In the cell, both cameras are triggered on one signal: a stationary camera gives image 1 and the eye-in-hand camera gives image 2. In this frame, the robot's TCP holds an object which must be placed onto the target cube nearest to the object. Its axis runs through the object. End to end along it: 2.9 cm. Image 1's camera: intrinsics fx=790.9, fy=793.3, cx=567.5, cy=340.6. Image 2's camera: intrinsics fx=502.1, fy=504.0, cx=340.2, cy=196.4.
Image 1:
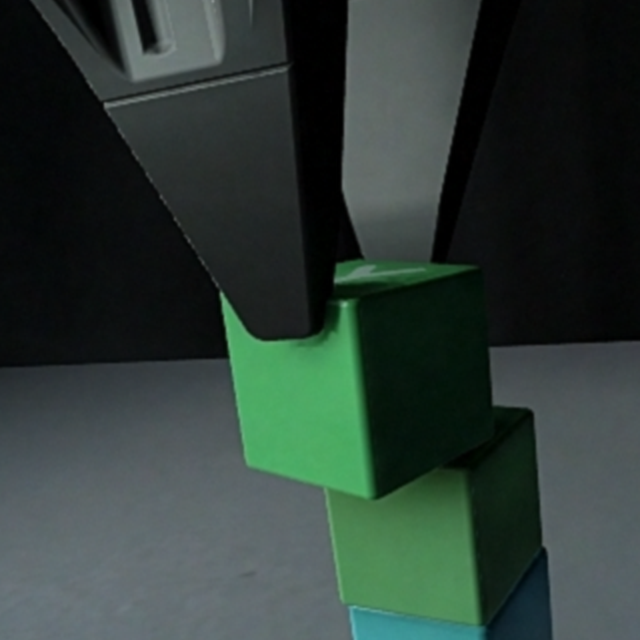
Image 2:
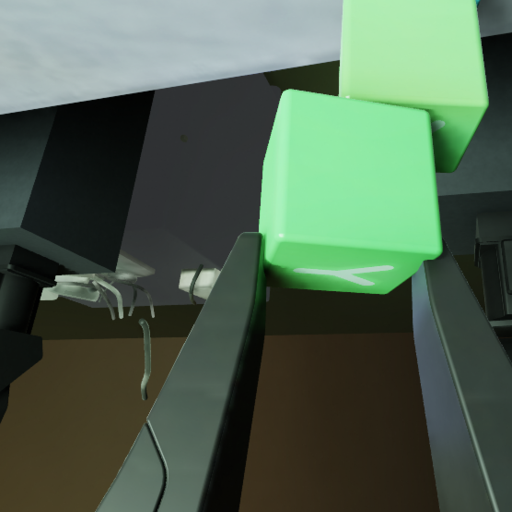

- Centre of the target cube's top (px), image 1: (432, 429)
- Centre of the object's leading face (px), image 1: (375, 452)
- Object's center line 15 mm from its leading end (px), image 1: (365, 364)
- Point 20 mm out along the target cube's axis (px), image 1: (421, 321)
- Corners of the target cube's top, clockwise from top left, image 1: (314, 455), (402, 397), (536, 406), (471, 470)
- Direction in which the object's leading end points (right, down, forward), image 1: [0.04, 0.97, 0.24]
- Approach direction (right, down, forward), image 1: [0.05, 0.96, 0.27]
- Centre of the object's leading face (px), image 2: (340, 137)
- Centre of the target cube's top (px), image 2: (405, 141)
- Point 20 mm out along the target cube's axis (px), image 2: (408, 226)
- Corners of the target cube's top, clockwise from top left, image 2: (340, 98), (492, 104), (455, 175), (336, 171)
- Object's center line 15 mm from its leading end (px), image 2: (340, 202)
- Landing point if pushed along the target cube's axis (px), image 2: (340, 132)
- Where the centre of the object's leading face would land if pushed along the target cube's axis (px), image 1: (376, 460)

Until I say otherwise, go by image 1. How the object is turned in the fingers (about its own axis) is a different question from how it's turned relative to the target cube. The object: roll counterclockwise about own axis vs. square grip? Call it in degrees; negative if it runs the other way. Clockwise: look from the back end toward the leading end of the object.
-13

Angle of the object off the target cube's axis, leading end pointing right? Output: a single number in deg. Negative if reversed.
-1

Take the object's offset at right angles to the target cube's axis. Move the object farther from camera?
Yes

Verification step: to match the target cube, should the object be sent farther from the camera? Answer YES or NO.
YES

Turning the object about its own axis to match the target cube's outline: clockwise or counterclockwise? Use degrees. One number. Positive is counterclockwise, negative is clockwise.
13

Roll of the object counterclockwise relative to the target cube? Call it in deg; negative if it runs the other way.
-13

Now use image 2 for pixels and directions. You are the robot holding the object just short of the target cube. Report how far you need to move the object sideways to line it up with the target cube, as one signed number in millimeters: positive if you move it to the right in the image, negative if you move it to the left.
+13.9 mm

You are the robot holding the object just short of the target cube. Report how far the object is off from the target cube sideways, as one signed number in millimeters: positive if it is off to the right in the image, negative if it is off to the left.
-13.9 mm

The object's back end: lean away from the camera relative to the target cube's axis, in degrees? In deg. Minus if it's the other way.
0

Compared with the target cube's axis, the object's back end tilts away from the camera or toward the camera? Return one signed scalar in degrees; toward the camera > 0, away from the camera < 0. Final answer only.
0
